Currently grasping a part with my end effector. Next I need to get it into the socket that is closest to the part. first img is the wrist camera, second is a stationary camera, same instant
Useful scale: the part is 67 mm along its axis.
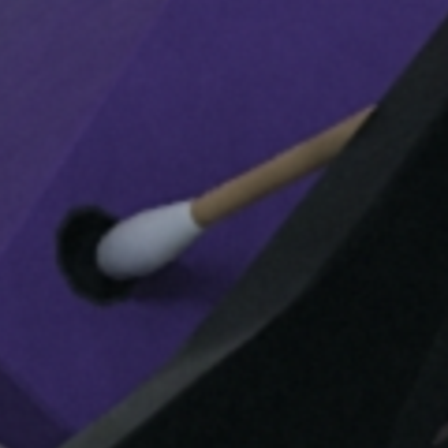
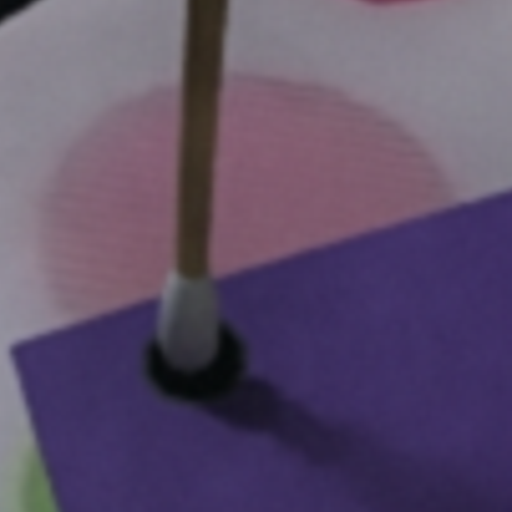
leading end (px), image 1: (103, 264)
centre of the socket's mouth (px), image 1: (97, 255)
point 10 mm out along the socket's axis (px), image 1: (193, 217)
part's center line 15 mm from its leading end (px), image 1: (257, 184)
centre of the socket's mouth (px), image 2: (194, 359)
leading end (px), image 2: (188, 363)
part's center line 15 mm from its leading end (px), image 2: (193, 204)
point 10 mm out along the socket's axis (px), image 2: (180, 267)
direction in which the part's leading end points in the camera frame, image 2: [-0.22, 0.62, 0.75]
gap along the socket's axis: 0.0005 m
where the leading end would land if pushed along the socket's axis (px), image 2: (189, 367)
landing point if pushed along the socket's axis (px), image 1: (98, 266)

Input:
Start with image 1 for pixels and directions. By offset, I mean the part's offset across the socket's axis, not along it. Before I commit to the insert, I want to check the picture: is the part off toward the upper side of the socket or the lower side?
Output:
It's off toward the lower side in the picture.

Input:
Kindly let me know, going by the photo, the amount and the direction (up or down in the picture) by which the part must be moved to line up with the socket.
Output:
Up, 0.7 mm

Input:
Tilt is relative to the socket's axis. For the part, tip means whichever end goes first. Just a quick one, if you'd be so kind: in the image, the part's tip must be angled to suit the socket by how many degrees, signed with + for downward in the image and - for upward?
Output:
-5°

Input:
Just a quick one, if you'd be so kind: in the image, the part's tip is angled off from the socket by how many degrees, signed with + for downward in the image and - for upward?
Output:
+5°

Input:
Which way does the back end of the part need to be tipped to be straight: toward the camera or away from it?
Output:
The back end needs to be tipped toward the camera.

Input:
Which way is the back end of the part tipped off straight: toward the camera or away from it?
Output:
The back end is tipped away from the camera.

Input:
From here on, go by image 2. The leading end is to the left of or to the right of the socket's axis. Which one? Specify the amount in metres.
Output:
0.0005 m left
